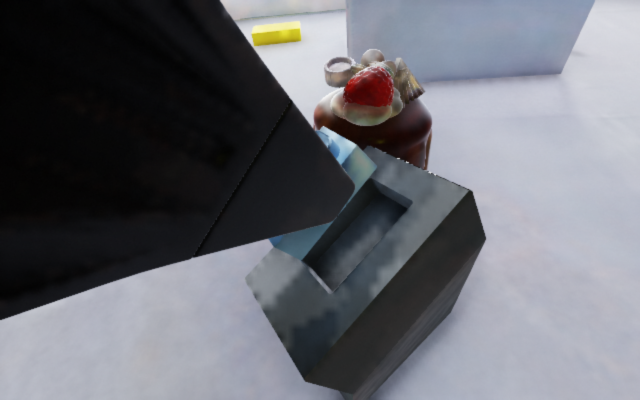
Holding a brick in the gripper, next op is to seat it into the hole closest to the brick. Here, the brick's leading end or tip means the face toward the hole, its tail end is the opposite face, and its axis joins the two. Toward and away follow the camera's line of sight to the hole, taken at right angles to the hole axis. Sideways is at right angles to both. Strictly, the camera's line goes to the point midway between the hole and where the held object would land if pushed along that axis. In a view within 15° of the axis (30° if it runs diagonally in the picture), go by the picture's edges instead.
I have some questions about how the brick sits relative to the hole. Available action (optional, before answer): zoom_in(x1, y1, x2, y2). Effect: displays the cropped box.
zoom_in(250, 140, 480, 370)
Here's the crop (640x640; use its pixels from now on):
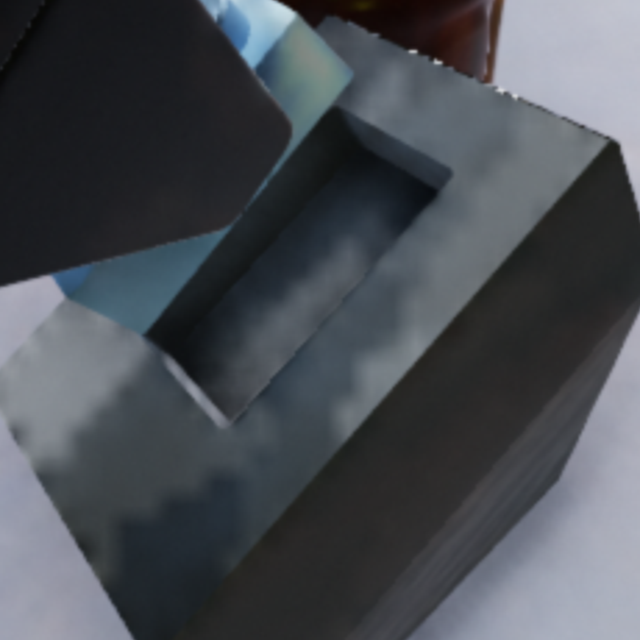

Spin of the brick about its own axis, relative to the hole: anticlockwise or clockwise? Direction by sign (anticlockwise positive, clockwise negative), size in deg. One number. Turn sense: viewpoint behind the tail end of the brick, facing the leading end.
-3

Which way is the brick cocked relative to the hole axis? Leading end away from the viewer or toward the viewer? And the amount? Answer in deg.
1° away

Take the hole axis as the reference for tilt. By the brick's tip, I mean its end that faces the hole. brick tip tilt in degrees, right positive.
8

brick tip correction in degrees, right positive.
-8

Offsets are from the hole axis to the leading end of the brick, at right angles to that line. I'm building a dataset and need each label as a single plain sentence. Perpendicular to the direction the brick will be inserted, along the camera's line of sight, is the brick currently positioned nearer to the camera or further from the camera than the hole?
It is positioned further from the camera.

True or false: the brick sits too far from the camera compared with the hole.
True
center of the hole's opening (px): x=284, y=253
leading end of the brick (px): x=204, y=167
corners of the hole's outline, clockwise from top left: x=334, y=103, x=457, y=172, x=224, y=432, x=130, y=325
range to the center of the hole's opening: 9.1 cm
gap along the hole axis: 12 mm
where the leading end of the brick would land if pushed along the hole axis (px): x=258, y=226
